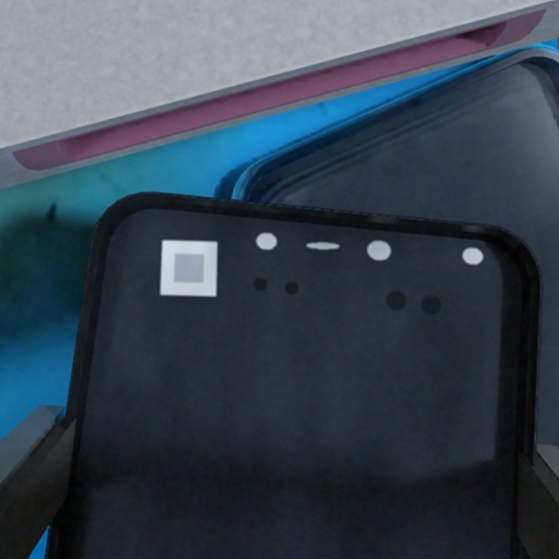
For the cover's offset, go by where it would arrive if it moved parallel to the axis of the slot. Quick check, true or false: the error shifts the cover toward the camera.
False
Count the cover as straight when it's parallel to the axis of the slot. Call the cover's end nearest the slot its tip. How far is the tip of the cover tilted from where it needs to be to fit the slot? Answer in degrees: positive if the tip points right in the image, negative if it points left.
+22°
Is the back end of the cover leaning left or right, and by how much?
Left, 22°
